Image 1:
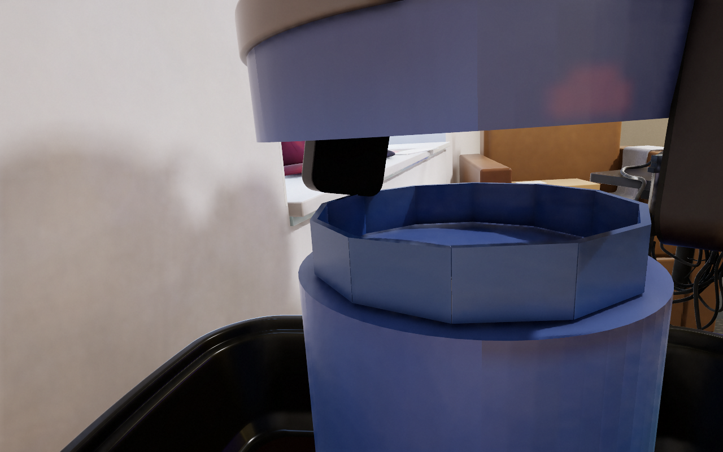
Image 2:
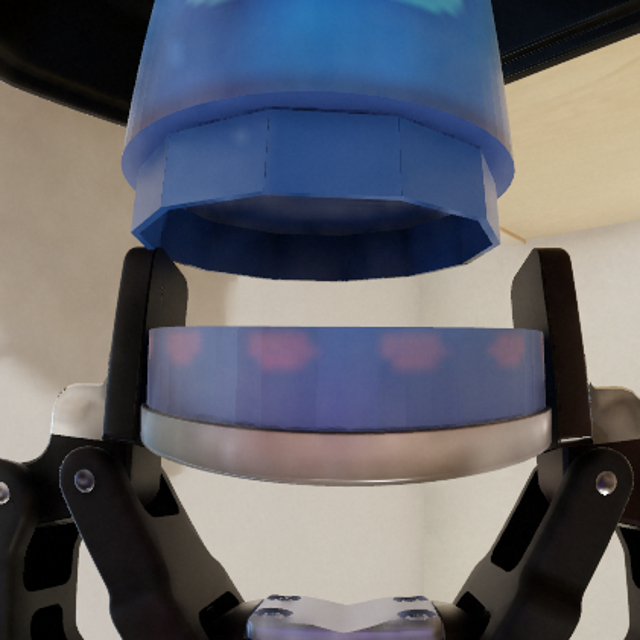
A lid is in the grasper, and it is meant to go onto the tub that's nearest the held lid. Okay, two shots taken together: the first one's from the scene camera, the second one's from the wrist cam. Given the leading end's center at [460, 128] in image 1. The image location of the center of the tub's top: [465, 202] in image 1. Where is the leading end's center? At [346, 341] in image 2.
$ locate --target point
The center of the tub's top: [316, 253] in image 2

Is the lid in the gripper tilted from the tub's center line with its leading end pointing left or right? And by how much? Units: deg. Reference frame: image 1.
0 degrees
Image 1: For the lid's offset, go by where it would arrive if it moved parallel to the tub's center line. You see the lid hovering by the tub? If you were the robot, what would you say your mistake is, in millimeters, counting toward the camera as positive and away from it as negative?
+9 mm
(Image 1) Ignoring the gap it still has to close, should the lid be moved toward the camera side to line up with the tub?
No
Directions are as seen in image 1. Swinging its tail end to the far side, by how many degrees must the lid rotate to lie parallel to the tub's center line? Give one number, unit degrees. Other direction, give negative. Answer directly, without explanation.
0
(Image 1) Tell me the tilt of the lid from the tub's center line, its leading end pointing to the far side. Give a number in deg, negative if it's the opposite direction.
0
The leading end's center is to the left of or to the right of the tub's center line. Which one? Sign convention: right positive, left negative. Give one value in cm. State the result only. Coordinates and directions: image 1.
-0.1
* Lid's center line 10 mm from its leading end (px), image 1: [459, 71]
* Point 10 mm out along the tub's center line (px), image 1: [465, 155]
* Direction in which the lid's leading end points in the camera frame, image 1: [0.07, 0.97, 0.22]
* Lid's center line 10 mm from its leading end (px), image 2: [346, 393]
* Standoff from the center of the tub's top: 1.6 cm
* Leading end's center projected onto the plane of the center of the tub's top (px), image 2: [345, 261]
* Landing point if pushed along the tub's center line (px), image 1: [461, 211]
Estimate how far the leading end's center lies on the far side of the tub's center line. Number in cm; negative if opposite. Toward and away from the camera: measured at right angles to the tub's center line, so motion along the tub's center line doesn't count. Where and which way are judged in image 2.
0.7
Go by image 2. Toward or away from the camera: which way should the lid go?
Toward the camera
